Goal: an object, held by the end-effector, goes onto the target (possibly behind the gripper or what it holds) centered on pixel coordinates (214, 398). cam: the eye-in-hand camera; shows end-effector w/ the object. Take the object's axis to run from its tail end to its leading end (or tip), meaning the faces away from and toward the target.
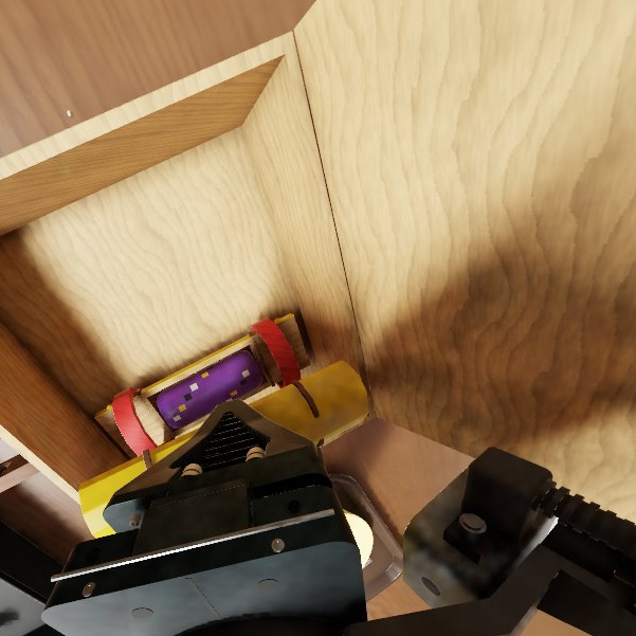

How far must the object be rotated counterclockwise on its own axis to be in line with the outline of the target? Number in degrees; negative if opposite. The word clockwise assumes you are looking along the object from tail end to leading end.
7

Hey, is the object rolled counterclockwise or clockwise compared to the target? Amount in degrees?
clockwise, 7 degrees

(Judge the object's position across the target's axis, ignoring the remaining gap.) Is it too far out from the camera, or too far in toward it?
Too far out from the camera, 11.6 mm.

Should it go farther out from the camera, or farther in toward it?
Farther in toward the camera, 11.6 mm.
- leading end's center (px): [236, 444]
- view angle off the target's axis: 27 degrees
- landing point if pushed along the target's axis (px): [223, 410]
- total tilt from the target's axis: 6 degrees
